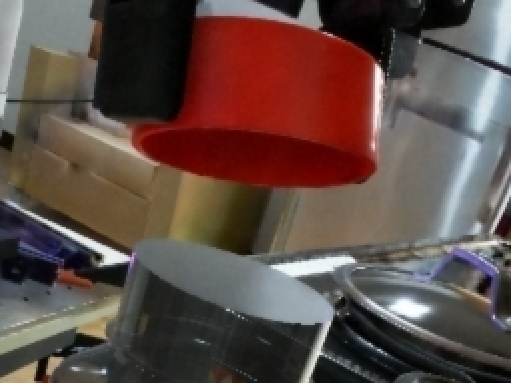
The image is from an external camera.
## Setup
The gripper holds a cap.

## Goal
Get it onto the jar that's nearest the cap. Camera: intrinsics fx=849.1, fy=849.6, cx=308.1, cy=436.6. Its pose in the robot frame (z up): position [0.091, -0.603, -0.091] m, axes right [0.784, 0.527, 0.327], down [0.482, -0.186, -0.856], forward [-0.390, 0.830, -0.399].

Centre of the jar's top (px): (236, 278)
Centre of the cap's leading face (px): (255, 163)
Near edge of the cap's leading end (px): (252, 133)
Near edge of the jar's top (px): (228, 308)
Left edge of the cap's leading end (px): (130, 147)
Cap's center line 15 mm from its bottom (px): (261, 95)
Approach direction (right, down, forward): [-0.33, 0.86, 0.40]
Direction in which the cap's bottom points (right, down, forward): [-0.10, 0.99, 0.10]
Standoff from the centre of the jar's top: 26.7 mm
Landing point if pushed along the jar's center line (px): (221, 273)
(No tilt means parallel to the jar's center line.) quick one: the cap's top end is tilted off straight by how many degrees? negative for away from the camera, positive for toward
-19°
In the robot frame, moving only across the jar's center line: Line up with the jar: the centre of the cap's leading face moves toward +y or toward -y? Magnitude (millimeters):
2.4 mm +y
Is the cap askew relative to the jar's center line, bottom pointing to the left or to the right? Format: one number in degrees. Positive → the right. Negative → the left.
12
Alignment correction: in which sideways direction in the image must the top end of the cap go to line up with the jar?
Right
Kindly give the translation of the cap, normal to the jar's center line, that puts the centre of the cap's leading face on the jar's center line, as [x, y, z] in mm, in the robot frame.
[2.9, 2.4, 0.0]
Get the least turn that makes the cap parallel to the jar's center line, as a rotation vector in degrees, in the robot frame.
[9, 21, 0]
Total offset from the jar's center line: 3.8 mm
